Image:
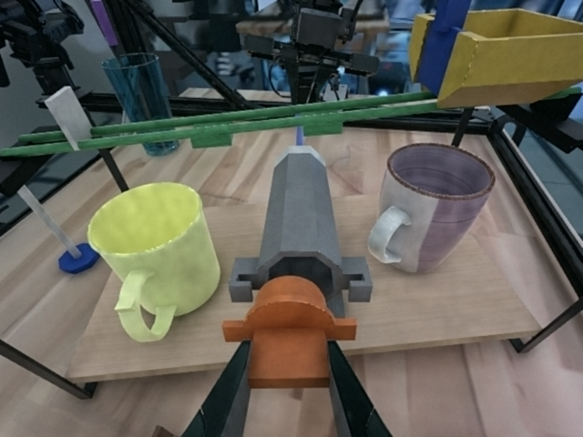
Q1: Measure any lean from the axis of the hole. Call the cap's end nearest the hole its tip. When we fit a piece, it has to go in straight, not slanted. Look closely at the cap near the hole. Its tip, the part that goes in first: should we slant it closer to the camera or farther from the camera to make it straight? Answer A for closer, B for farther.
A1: A
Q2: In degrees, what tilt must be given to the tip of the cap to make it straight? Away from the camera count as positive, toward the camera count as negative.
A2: -4°
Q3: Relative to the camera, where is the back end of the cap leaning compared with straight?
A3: Toward the camera
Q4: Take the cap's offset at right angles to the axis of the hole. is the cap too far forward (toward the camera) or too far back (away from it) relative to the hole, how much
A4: too far back, 3.0 mm
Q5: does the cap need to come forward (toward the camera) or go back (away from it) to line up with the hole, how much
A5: forward, 3.0 mm
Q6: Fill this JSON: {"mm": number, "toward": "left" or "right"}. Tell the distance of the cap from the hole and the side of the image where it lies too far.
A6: {"mm": 5.5, "toward": "left"}
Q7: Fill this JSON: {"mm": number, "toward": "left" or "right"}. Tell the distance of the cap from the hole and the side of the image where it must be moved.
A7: {"mm": 5.5, "toward": "right"}
